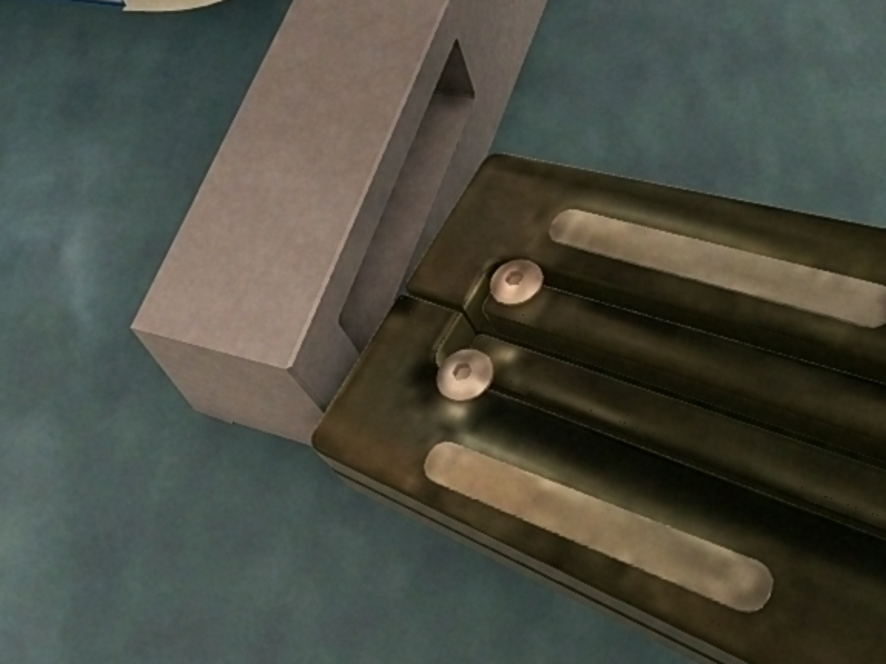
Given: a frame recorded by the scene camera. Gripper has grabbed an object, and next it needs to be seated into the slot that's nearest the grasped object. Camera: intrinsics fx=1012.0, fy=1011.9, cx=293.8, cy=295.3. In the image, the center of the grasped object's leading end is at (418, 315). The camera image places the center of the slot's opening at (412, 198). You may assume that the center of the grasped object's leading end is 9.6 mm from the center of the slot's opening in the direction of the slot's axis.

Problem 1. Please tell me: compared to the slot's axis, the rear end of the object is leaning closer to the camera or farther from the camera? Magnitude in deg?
13° closer
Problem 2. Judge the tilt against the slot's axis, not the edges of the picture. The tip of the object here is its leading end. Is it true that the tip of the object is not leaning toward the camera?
Yes
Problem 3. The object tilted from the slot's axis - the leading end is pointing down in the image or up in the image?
Up
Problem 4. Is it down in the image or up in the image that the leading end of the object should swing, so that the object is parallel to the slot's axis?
Down
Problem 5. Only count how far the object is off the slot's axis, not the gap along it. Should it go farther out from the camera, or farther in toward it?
Farther out from the camera, 12 mm.
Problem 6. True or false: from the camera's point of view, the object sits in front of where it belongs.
True
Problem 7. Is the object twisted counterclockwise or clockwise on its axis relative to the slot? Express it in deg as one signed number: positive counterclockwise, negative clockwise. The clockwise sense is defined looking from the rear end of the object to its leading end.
-2
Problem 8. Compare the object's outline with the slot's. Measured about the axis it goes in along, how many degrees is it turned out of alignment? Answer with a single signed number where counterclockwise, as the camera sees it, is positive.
-2 degrees
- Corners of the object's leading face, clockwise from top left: (487, 147), (516, 206), (347, 487), (302, 443)
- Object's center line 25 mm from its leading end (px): (560, 363)
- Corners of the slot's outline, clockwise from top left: (456, 36), (475, 96), (367, 365), (336, 321)
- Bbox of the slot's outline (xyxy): [336, 36, 475, 365]
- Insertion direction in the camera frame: [-0.86, -0.19, 0.48]
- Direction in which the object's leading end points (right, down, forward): [-0.72, -0.26, 0.65]
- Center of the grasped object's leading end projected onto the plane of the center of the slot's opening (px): (363, 303)
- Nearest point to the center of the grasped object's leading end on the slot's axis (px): (466, 206)
